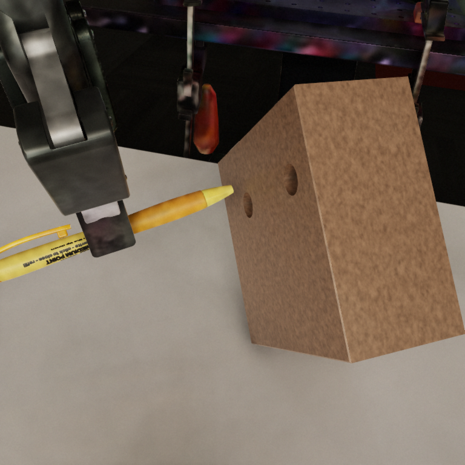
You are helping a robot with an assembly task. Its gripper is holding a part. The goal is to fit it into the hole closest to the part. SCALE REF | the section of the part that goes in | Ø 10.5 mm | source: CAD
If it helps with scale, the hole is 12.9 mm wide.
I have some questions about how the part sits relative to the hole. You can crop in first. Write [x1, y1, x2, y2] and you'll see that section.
[150, 130, 270, 250]
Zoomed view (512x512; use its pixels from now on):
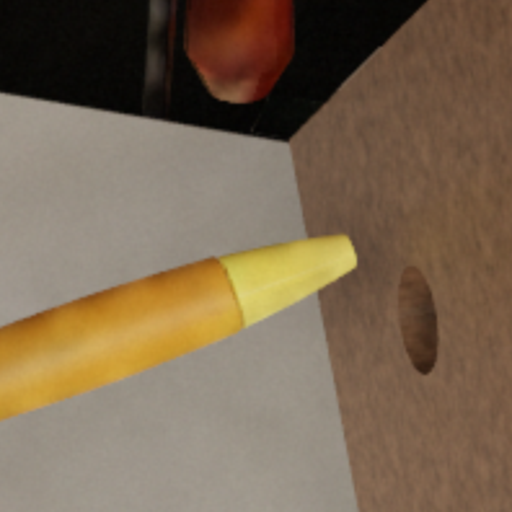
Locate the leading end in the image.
(351, 249)
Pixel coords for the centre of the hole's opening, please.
(417, 320)
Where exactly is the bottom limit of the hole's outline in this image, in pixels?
(425, 374)
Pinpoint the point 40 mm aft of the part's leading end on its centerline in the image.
(32, 363)
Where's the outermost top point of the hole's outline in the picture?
(410, 265)
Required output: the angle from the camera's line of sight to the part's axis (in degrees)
79.5°
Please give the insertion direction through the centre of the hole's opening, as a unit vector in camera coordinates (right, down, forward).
[0.94, -0.15, 0.31]
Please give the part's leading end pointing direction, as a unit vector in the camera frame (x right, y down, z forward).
[0.93, -0.34, 0.16]
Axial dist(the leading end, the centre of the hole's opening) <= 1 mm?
no
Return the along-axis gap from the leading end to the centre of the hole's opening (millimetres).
5 mm
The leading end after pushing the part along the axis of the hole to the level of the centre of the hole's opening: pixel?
(390, 244)
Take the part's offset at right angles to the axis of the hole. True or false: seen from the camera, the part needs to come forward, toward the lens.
True
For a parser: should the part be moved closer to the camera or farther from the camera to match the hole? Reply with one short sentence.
It should be moved closer to the camera.
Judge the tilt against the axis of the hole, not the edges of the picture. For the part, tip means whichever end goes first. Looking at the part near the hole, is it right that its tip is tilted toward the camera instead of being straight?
Yes
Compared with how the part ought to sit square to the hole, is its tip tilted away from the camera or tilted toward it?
Toward it
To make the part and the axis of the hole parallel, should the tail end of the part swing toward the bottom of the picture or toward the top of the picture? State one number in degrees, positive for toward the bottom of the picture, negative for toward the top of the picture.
-11.7
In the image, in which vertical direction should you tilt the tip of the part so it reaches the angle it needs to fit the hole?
Down
